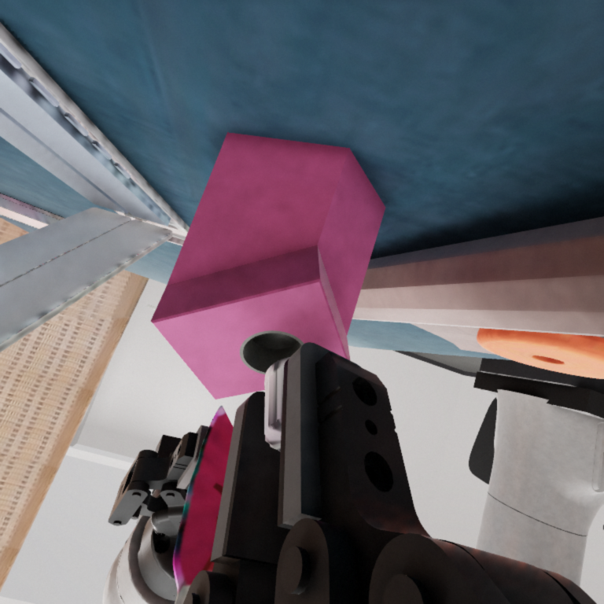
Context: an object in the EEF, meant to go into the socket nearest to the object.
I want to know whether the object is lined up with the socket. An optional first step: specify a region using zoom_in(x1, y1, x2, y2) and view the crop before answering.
zoom_in(230, 260, 400, 430)
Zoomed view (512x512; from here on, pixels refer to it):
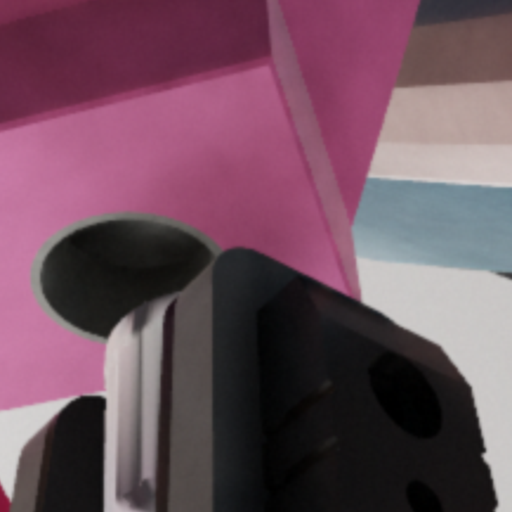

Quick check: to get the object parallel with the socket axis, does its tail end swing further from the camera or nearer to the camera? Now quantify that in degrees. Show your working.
Leading end at (199, 357)
10 mm back along its center line: (202, 450)
If it were straight, that would be at (199, 455)
The difference has a component of 5.4 px nearer to the camera
At about 6.71 px/mm, that's 5.4 / 6.71 = 0.8 mm
Its tail end leans asin(0.8 / 10) = 5° that way, so its leading end points further from the camera
So: 5° further

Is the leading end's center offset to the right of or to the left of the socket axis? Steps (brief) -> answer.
Leading end at (199, 357), socket at (132, 283)
Gap along the axis ≈ 14.1 mm
Pushed straight in, it lands at (200, 242)
Its miss has a component of 65.8 px to the right
Scale that way ≈ 9.74 px/mm
Offset = 65.8 / 9.74 = 6.8 mm
So: right

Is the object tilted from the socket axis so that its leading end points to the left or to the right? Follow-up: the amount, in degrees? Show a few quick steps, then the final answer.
Leading end at (199, 357)
10 mm back along its center line: (202, 450)
If it were straight, that would be at (199, 455)
The difference has a component of 2.4 px to the right
At about 12.0 px/mm, that's 2.4 / 12.0 = 0.2 mm
Its tail end leans asin(0.2 / 10) = 1° that way, so its leading end points to the left
So: 1° left

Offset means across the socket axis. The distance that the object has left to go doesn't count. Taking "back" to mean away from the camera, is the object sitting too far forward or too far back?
too far forward

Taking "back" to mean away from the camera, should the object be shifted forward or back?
back

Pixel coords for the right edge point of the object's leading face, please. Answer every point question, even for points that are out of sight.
(292, 358)

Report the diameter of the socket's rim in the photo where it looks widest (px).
184

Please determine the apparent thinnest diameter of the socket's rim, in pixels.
121

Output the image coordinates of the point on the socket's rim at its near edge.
(133, 219)

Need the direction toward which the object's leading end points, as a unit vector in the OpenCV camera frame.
[-0.03, -0.59, 0.81]

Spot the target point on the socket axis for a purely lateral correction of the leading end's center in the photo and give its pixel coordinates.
(125, 398)
